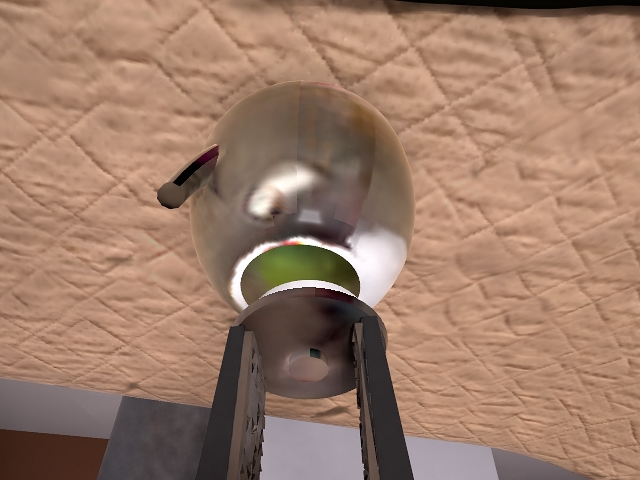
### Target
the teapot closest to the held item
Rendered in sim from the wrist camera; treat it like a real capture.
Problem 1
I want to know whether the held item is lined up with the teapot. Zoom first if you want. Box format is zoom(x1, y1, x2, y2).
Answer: zoom(170, 170, 420, 420)
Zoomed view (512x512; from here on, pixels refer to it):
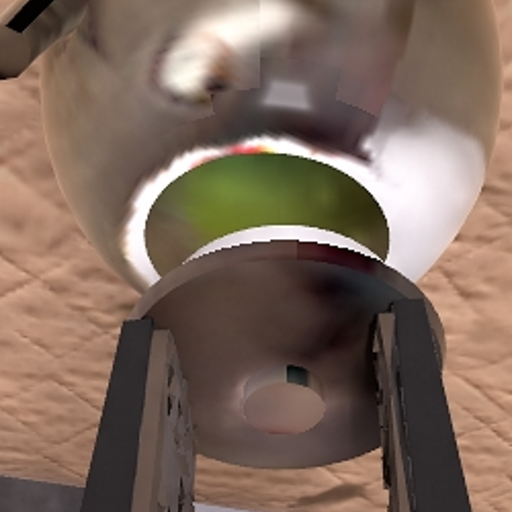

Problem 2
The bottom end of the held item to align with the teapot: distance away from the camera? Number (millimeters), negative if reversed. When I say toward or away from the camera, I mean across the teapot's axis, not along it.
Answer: 3.4

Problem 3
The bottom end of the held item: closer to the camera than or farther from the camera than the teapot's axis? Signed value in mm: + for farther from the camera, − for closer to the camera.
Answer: -3.4

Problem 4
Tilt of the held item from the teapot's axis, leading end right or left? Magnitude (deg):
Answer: 1° left

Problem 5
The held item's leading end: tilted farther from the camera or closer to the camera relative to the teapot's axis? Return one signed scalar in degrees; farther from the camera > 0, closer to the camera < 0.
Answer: 4

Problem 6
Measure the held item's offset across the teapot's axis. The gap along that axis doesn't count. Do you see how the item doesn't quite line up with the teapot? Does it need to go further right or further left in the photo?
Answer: It needs to go further left.
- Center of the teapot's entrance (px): (267, 242)
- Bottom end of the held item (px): (283, 314)
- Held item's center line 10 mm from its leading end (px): (283, 366)
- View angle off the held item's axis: 47°
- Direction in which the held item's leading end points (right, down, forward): [-0.02, -0.61, 0.79]
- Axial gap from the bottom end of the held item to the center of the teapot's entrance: 17.4 mm
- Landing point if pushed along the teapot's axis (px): (285, 228)
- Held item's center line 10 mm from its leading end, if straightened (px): (282, 369)
